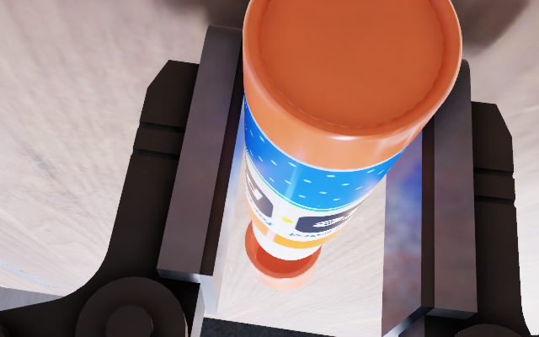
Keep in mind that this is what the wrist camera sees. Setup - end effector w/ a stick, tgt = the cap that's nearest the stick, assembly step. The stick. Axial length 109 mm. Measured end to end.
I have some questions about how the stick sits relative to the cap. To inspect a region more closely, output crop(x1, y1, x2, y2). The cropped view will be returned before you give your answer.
crop(220, 120, 420, 320)
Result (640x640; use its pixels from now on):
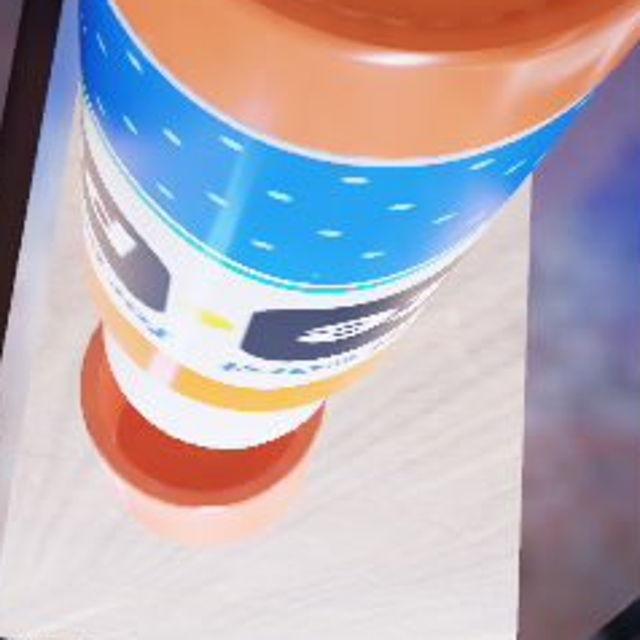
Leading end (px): [225, 326]
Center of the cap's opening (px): [203, 386]
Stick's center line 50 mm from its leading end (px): [276, 175]
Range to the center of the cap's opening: 21.1 cm
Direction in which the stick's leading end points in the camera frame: [-0.03, 0.26, 0.96]
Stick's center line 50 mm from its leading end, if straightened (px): [225, 157]
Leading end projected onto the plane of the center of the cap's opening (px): [225, 399]
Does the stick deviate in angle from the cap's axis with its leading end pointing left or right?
Left
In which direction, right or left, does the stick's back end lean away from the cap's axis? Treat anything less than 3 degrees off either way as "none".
Right
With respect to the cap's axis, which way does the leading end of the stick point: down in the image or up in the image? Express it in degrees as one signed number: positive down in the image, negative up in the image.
-1
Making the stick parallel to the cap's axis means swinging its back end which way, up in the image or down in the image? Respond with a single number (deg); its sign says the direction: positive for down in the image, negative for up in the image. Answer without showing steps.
-1
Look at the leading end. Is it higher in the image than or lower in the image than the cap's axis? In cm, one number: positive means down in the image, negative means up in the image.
0.1
